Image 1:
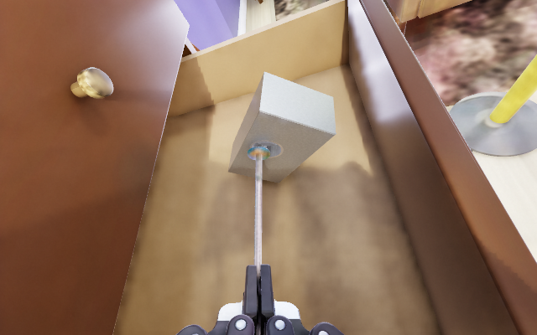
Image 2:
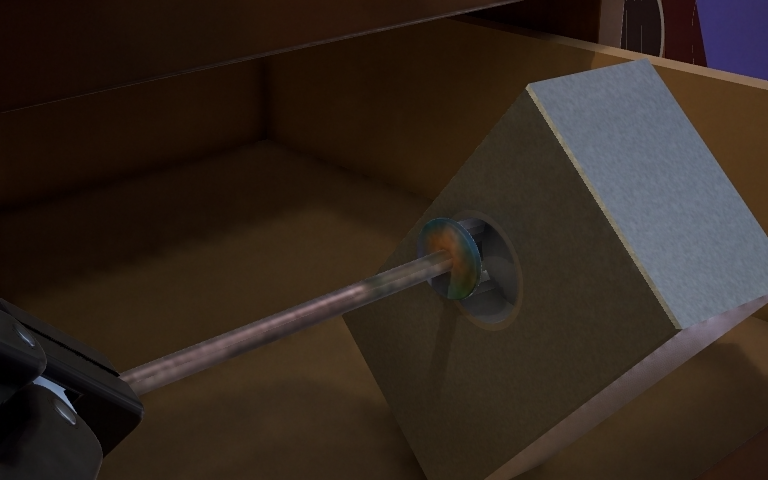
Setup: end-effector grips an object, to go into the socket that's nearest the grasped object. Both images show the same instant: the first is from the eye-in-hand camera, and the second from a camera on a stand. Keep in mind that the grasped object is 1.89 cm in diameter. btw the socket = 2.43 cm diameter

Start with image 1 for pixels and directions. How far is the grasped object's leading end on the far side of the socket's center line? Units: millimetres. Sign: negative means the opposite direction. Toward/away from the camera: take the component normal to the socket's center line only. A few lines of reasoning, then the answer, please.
Image 1: leading end at [258, 152], socket at [266, 149]
Image 2: leading end at [451, 257], socket at [480, 270]
Let g be the gap along the axis, d the offset away from image 1's camera, and s the offset to the right in image 1
s ≈ -6.1 mm
In image 1 it looks 3.2 mm out along the axis: 0.85 g + 0.52 d + 0.01 s = 3.2
In image 2 it looks -4.7 mm across the axis (down is positive): 0.57 d + 0.82 s = -4.7
Solving: g = 3.5 mm, d = 0.5 mm
Answer: 0.5
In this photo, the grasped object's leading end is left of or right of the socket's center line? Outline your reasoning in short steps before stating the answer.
Leading end at [258, 152], socket at [266, 149]
Gap along the axis ≈ 3.5 mm
Pushed straight in, it lands at [259, 149]
Its miss has a component of 7.4 px left
Scale that way ≈ 1.21 px/mm
Offset = 7.4 / 1.21 = 6.1 mm
Answer: Left
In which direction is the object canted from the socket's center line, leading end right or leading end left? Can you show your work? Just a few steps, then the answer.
Leading end at [258, 152]
50 mm back along its center line: [258, 212]
If it were straight, that would be at [252, 212]
The difference has a component of 6.2 px right
At about 1.41 px/mm, that's 6.2 / 1.41 = 4.4 mm
Its tail end leans asin(4.4 / 50) = 5° that way, so its leading end points left
Answer: Left
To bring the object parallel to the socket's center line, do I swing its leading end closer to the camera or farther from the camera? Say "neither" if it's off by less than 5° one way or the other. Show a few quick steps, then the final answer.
If it were straight, the object would be seen about 60° from end-on
It's seen about 58° from end-on
Its tail end leans 60 - 58 = 2° closer to the camera, so its leading end points farther from the camera
Answer: neither
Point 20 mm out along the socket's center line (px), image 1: [264, 171]
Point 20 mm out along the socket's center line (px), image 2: [409, 293]
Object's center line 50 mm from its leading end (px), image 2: [273, 328]
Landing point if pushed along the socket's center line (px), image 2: [463, 254]
